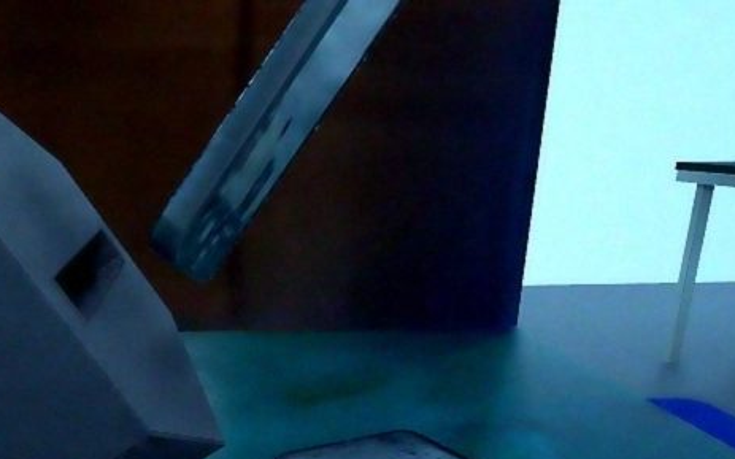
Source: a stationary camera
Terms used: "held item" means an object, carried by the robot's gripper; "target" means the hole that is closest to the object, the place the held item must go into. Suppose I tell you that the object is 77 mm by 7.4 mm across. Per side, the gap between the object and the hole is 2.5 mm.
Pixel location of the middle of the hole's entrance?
(95, 268)
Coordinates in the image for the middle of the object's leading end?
(179, 269)
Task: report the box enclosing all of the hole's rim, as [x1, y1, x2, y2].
[53, 229, 124, 323]
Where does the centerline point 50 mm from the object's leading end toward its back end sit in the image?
(288, 111)
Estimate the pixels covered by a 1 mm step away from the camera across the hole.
0.8
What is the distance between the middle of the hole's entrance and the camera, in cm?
21.2 cm
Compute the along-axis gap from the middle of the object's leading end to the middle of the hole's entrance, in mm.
18.9 mm
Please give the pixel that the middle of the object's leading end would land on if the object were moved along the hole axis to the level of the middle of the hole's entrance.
(123, 309)
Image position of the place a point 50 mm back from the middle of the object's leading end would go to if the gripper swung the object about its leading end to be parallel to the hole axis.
(337, 157)
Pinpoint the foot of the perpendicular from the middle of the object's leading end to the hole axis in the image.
(151, 227)
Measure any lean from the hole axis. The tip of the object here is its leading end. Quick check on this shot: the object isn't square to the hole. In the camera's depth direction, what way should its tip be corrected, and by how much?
Away from the camera, 8°
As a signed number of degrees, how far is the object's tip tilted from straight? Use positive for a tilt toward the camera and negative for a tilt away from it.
+8°
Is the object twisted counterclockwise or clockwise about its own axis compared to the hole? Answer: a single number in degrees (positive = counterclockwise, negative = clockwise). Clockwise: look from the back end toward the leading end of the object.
-16
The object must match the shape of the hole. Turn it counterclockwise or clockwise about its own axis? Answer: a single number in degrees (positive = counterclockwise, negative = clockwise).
16
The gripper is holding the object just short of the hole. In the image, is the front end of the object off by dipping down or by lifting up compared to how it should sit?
down
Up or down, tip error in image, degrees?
Down 20°
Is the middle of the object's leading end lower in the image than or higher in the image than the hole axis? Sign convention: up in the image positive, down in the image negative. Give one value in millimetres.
-13.4
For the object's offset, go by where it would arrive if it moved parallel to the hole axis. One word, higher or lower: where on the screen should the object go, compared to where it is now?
higher
